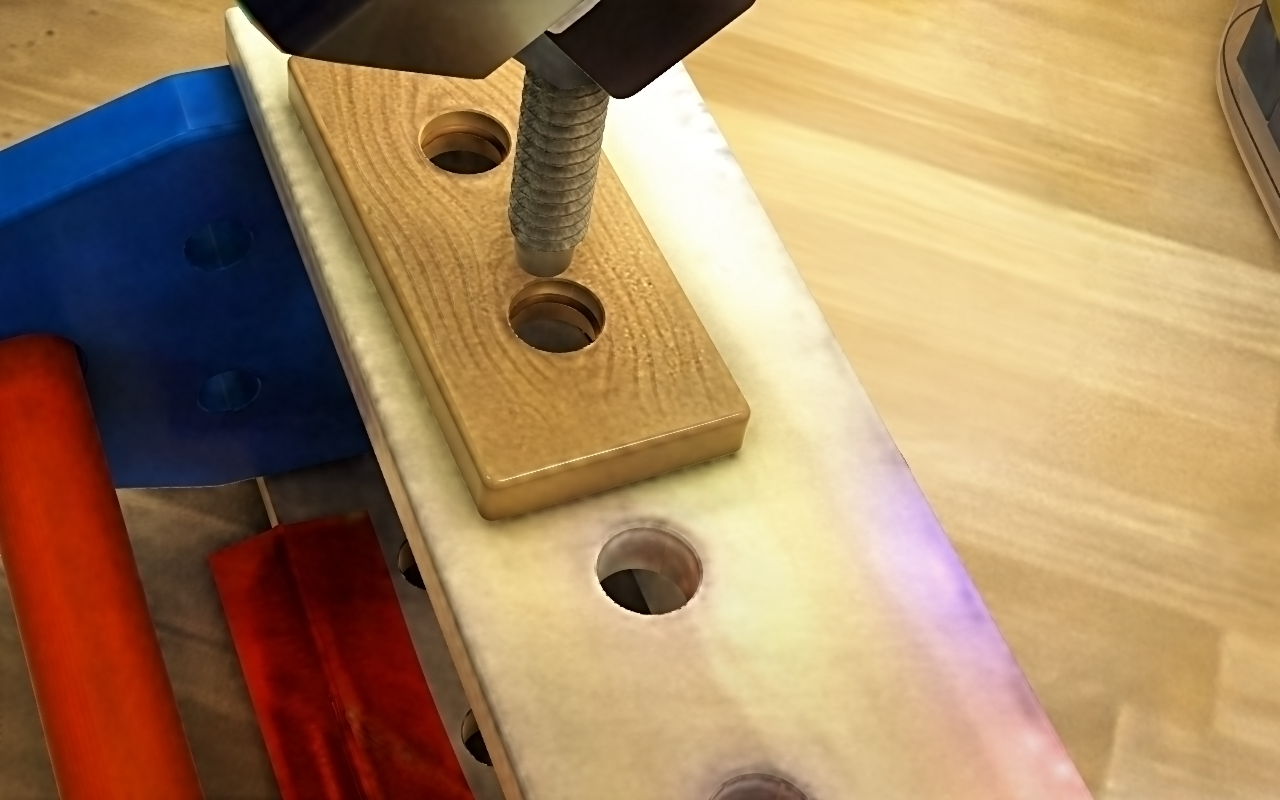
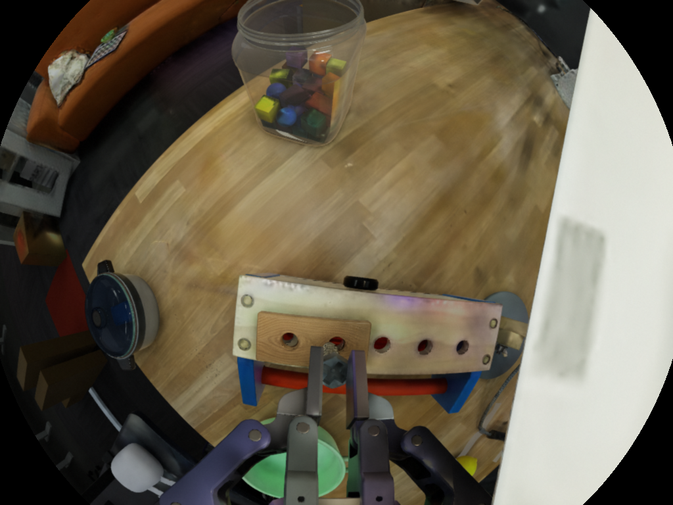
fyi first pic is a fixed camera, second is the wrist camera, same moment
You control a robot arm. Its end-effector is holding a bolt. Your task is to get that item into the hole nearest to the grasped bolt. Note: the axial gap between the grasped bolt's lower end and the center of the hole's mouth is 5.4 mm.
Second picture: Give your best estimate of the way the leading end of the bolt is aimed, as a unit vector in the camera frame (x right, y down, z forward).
[-0.08, 0.08, 0.99]
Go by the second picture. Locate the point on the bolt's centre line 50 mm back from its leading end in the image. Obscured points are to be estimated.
(333, 373)
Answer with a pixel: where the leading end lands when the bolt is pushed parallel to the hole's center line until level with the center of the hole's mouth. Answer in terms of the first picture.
(539, 282)
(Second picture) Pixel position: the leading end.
(328, 346)
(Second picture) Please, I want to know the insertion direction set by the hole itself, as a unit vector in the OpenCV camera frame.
[-0.07, 0.07, 1.00]
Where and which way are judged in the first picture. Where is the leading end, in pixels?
(542, 257)
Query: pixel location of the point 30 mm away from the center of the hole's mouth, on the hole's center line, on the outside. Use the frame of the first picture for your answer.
(575, 165)
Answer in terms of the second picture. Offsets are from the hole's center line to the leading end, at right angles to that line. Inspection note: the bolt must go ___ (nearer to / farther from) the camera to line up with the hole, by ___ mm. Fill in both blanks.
Farther from, 2 mm
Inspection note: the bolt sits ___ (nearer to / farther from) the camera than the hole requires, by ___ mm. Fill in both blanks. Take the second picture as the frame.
Nearer to, 2 mm
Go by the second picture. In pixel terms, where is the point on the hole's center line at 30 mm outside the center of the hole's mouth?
(340, 359)
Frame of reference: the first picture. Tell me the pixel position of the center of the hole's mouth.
(556, 314)
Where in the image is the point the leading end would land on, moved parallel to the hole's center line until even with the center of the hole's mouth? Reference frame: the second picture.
(328, 344)
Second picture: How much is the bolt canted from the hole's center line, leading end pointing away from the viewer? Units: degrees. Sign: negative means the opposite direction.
+1
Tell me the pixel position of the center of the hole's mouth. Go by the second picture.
(336, 345)
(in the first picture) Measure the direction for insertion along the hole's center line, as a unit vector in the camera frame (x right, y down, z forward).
[-0.12, 0.62, 0.78]
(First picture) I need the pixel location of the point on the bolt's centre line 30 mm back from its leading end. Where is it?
(565, 104)
